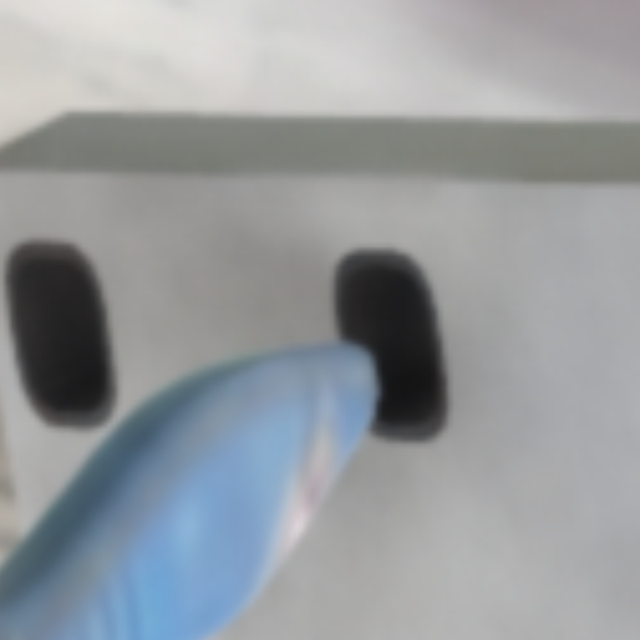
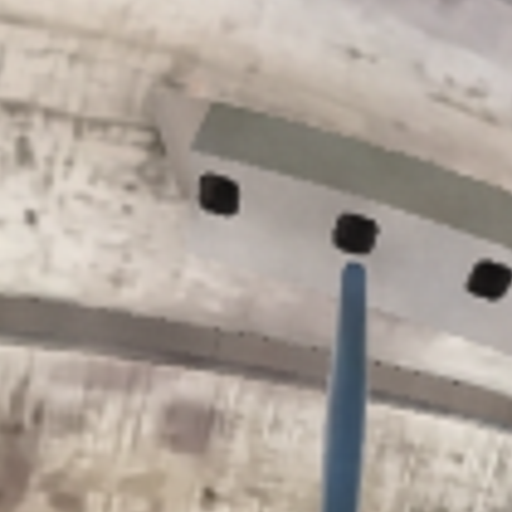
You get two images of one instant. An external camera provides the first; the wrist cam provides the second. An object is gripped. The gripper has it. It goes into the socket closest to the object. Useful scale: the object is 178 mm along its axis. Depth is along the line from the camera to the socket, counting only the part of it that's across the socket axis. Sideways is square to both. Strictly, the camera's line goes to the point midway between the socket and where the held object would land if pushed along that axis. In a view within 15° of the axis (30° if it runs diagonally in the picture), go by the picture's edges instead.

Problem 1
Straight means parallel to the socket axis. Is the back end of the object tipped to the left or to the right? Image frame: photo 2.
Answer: right
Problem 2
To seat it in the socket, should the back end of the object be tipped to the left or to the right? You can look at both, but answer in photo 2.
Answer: left
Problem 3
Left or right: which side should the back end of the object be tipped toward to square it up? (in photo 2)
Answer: Left
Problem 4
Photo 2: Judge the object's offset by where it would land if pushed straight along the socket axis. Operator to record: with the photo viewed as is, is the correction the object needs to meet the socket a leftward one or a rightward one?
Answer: Leftward
